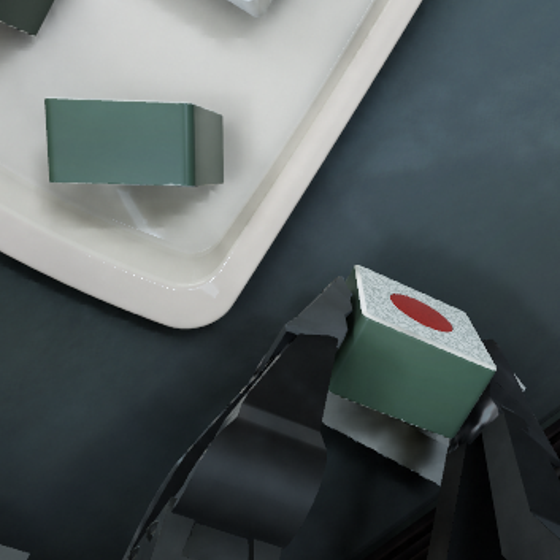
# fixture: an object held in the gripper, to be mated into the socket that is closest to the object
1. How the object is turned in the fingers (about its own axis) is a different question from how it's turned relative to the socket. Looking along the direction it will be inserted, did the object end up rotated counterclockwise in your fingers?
Yes
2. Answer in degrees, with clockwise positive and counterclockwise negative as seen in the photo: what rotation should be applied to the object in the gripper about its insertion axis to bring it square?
+3°
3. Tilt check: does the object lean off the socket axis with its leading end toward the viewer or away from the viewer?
Toward
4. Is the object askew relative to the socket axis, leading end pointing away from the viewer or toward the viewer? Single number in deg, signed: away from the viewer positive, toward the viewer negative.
-13
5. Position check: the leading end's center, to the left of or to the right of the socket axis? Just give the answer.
Left
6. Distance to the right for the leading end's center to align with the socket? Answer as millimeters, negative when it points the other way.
0.8
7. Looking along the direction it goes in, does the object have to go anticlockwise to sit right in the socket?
No
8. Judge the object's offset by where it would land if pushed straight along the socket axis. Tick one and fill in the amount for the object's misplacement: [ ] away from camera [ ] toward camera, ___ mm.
Toward camera, 25.3 mm
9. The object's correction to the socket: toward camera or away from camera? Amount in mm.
Away from camera, 25.3 mm.
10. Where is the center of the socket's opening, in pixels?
(418, 389)
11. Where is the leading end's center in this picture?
(395, 316)
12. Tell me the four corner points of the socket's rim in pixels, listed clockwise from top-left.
(383, 328), (490, 388), (452, 449), (345, 391)
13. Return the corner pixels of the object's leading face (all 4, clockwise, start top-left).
(354, 261), (466, 311), (432, 367), (323, 321)
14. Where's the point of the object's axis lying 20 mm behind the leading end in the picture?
(404, 348)
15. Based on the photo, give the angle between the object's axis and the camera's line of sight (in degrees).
26
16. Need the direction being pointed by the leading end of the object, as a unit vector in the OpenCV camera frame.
[-0.12, -0.38, 0.92]
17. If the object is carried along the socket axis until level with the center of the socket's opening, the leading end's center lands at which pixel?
(394, 312)
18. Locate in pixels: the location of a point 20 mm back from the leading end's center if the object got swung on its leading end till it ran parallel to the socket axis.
(399, 333)
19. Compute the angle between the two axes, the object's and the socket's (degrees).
13
